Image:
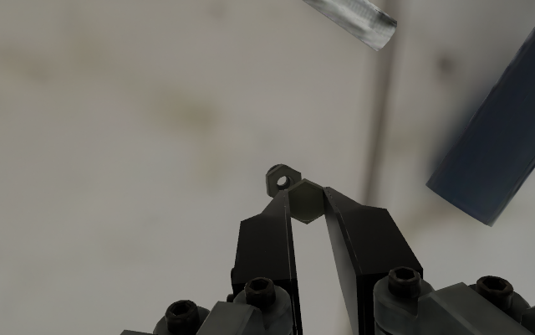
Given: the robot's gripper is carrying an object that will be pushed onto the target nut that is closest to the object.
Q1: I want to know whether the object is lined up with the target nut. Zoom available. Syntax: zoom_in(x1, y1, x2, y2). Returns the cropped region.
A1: zoom_in(240, 150, 340, 250)
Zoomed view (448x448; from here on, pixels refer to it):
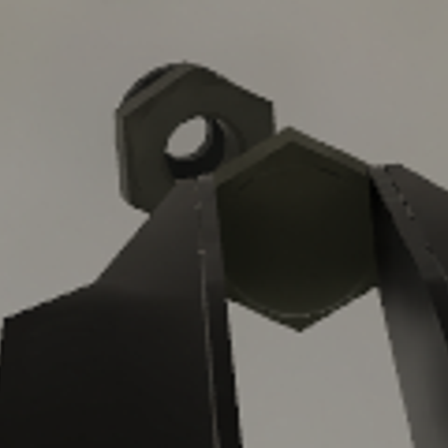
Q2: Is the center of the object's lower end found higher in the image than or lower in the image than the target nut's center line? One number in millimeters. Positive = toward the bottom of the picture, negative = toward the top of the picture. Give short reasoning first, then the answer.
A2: Leading end at (291, 217), target nut at (204, 154)
Gap along the axis ≈ 30.5 mm
Pushed straight on, it lands at (204, 157)
Its miss has a component of 2.6 px toward the bottom of the picture
Scale that way ≈ 10.95 px/mm
Offset = 2.6 / 10.95 = 0.2 mm
Final answer: 0.2
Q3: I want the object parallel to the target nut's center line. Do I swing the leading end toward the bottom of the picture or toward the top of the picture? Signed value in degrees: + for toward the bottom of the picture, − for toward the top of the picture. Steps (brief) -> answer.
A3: Leading end at (291, 217)
10 mm back along its center line: (303, 270)
If it were straight, that would be at (328, 243)
The difference has a component of 27.1 px toward the bottom of the picture
At about 14.23 px/mm, that's 27.1 / 14.23 = 1.9 mm
Its back end leans asin(1.9 / 10) = 11° that way, so its leading end points toward the top of the picture
Final answer: 11
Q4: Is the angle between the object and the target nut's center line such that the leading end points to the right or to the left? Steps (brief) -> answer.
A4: Leading end at (291, 217)
10 mm back along its center line: (303, 270)
If it were straight, that would be at (328, 243)
The difference has a component of 24.1 px to the left
At about 14.0 px/mm, that's 24.1 / 14.0 = 1.7 mm
Its back end leans asin(1.7 / 10) = 10° that way, so its leading end points to the right
Final answer: right
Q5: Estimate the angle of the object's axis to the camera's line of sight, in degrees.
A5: 22
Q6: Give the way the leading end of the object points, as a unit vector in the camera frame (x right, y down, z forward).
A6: [0.00, -0.30, 0.96]
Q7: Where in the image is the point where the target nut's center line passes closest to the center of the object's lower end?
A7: (291, 214)
